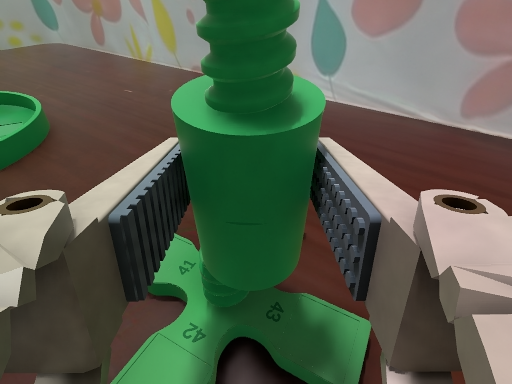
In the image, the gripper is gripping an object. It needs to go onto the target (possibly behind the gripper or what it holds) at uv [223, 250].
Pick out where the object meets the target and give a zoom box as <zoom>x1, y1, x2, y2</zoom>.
<zoom>120, 0, 430, 310</zoom>
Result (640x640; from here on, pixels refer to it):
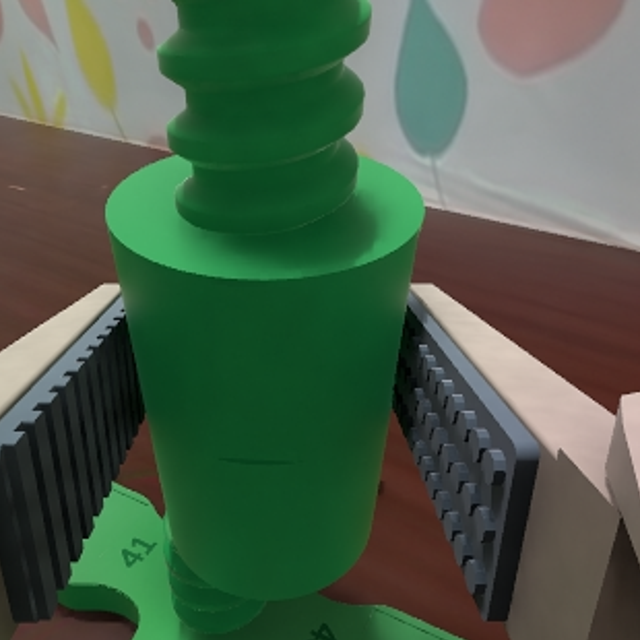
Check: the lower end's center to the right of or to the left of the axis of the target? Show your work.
Lower end at (271, 507), target at (214, 518)
Gap along the axis ≈ 2.9 mm
Pushed straight on, it lands at (271, 517)
Its miss has a component of 56.7 px to the right
Scale that way ≈ 4.74 px/mm
Offset = 56.7 / 4.74 = 12.0 mm
So: Right
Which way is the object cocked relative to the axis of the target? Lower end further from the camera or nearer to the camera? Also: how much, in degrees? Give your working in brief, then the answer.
Lower end at (271, 507)
50 mm back along its center line: (267, 305)
If it were straight, that would be at (269, 291)
The difference has a component of 12.4 px nearer to the camera
At about 3.08 px/mm, that's 12.4 / 3.08 = 4.0 mm
Its back end leans asin(4.0 / 50) = 5° that way, so its lower end points further from the camera
So: Further, 5 degrees
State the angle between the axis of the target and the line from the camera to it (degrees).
42 degrees
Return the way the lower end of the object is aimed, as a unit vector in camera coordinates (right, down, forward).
[0.00, 0.74, 0.67]
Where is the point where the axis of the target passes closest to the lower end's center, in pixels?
(213, 508)
